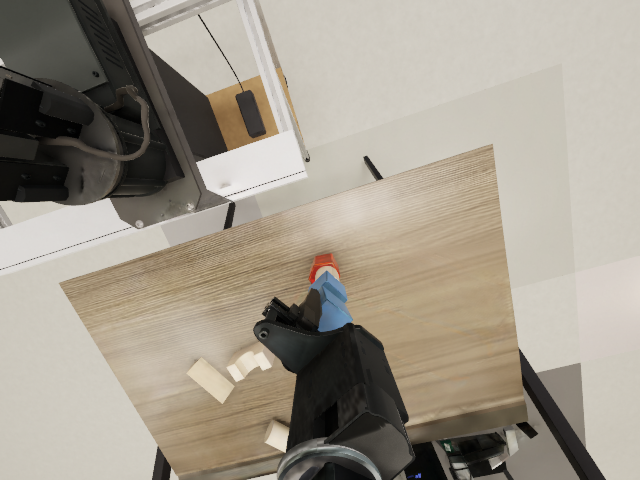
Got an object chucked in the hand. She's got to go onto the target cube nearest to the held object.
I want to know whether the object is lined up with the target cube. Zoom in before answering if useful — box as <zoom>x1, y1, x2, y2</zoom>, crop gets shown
<zoom>290, 260, 390, 360</zoom>
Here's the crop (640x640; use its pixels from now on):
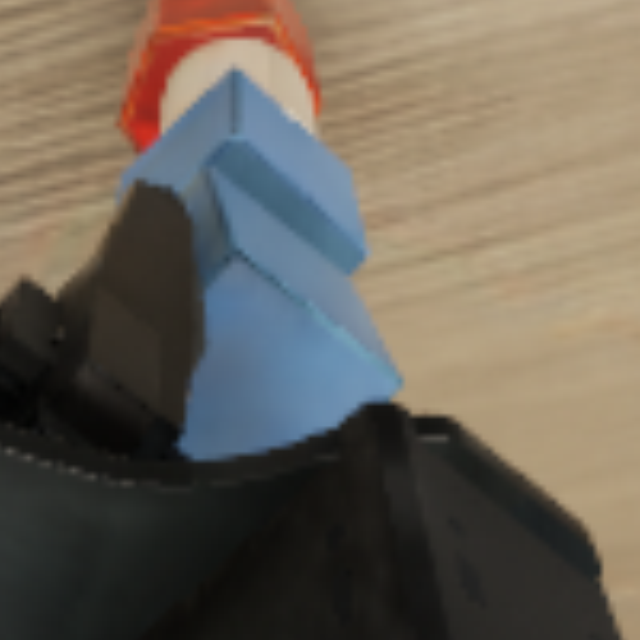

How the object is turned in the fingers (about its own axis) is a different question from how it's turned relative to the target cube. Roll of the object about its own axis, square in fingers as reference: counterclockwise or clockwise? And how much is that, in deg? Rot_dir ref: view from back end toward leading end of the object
0.1 degrees counterclockwise

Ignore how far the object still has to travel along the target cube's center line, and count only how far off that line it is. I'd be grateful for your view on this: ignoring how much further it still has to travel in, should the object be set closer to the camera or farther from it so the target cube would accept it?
closer

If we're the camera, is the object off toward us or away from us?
away from us

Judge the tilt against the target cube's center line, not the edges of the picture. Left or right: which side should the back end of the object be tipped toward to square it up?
Left

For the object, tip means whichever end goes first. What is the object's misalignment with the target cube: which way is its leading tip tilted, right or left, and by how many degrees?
Left, 7.9 degrees

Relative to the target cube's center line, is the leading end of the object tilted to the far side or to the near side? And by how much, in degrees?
3.1 degrees to the far side

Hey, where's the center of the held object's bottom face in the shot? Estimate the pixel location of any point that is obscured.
(213, 296)

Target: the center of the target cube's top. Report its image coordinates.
(237, 260)

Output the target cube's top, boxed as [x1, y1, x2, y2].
[100, 131, 375, 383]

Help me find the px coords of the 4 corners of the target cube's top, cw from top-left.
(100, 263), (237, 131), (375, 256), (238, 383)

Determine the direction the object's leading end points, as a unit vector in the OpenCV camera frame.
[-0.12, -0.16, 0.98]

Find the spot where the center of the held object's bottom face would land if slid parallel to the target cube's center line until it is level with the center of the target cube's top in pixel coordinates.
(213, 276)

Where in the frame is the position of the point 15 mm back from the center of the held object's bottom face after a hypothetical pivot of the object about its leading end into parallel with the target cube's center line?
(212, 355)

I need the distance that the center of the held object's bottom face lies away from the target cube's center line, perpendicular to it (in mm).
4.5
